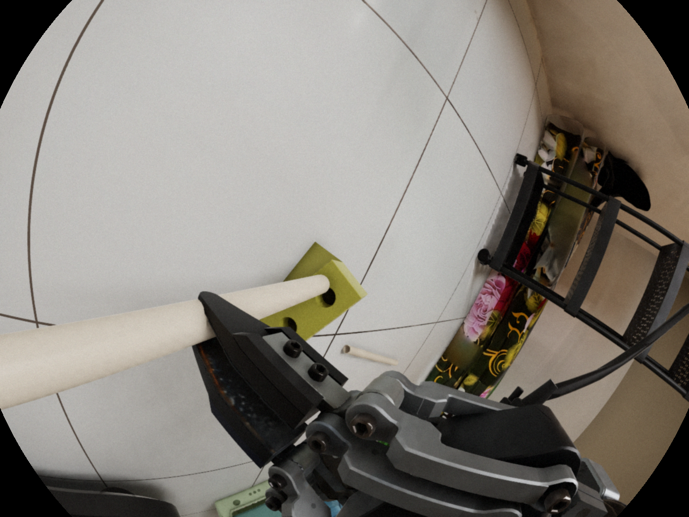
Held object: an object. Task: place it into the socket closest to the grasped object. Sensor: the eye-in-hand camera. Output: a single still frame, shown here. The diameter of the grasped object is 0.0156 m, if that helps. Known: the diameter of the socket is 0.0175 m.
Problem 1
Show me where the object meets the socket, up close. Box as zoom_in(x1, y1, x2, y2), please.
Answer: zoom_in(250, 230, 350, 330)
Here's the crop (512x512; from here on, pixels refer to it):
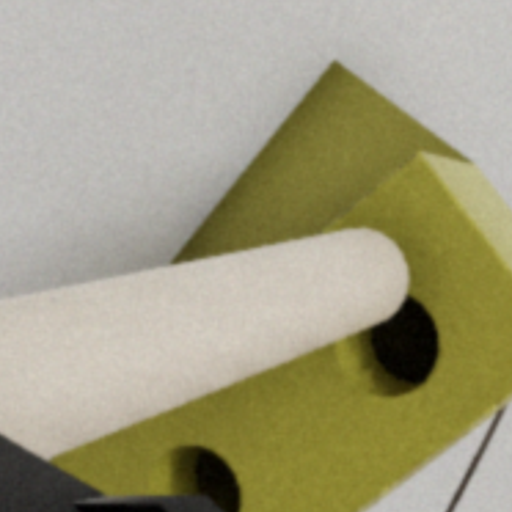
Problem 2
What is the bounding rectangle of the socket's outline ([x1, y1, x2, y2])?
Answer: [335, 289, 438, 397]
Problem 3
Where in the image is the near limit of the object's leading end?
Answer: (407, 268)
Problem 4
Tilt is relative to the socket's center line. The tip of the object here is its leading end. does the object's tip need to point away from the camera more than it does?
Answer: yes
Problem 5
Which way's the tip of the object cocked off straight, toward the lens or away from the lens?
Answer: Toward
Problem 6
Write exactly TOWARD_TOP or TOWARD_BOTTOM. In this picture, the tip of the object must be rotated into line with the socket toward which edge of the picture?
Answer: TOWARD_BOTTOM
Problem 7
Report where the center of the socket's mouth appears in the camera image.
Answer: (386, 343)
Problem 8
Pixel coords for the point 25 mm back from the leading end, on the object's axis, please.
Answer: (300, 296)
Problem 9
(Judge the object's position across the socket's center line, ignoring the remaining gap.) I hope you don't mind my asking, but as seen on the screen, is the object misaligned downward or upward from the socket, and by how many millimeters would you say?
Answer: Upward, 11.3 mm
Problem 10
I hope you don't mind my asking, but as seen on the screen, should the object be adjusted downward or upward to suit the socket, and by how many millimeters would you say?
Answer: Downward, 11.3 mm
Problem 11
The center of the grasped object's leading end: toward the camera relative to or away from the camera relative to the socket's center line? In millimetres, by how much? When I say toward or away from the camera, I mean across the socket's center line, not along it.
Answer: 0.6 mm away
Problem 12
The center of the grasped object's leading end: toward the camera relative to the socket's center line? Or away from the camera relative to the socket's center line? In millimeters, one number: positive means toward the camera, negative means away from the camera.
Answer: -0.6
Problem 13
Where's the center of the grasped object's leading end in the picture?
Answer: (362, 276)
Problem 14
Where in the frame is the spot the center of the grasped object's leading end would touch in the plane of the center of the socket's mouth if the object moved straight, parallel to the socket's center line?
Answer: (370, 276)
